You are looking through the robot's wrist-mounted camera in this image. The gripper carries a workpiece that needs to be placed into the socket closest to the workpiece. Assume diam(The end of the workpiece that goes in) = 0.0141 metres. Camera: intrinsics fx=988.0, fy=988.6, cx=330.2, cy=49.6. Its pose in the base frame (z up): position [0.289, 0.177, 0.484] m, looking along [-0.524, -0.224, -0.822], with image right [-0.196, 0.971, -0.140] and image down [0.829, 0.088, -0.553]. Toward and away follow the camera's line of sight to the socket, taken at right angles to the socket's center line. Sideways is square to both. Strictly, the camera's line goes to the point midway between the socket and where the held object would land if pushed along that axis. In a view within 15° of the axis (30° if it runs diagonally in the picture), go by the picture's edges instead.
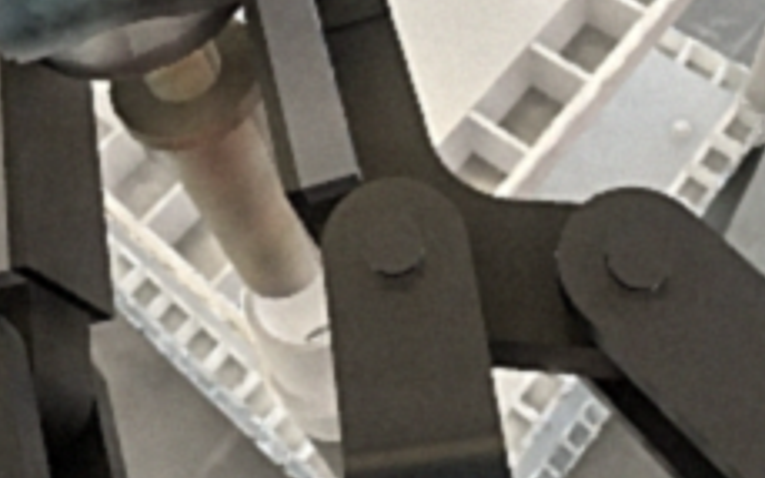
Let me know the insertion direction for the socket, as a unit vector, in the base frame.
[0.00, 0.00, -1.00]
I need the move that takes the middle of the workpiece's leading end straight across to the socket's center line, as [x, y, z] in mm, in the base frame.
[2.8, 2.6, 0.0]
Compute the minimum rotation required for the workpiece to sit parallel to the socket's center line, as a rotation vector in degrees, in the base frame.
[-2, 4, 0]
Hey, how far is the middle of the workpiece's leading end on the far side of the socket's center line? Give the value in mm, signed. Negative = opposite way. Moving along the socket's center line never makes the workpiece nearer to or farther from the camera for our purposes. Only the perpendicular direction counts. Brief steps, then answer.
Lower end at (285, 266), socket at (301, 292)
Gap along the axis ≈ 3.0 mm
Pushed straight in, it lands at (289, 273)
Its miss has a component of 22.6 px to the far side
Scale that way ≈ 5.88 px/mm
Offset = 22.6 / 5.88 = 3.8 mm
Answer: 3.8
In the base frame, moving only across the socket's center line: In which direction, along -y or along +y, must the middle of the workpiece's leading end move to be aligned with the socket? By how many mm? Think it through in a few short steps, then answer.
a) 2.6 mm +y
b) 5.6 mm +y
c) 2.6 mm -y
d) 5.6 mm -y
Move right ≈ 0.4 mm, along [-0.60, 0.80, 0.00]
Move to the far side ≈ -3.8 mm, along [-0.80, -0.60, 0.00]
y: 0.4 × 0.8 + -3.8 × -0.6 = 2.6 mm
Answer: a
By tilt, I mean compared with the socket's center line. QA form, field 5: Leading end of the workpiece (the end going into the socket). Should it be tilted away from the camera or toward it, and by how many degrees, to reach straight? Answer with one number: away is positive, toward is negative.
5°
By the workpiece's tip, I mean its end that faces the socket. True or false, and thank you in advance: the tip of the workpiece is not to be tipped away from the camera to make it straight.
False
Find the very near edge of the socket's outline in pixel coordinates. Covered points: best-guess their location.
(321, 335)
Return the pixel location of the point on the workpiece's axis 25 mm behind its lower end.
(249, 186)
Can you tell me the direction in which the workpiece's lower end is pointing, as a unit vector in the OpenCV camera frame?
[0.17, 0.62, 0.77]
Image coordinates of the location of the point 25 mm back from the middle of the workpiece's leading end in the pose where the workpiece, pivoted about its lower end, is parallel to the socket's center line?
(253, 198)
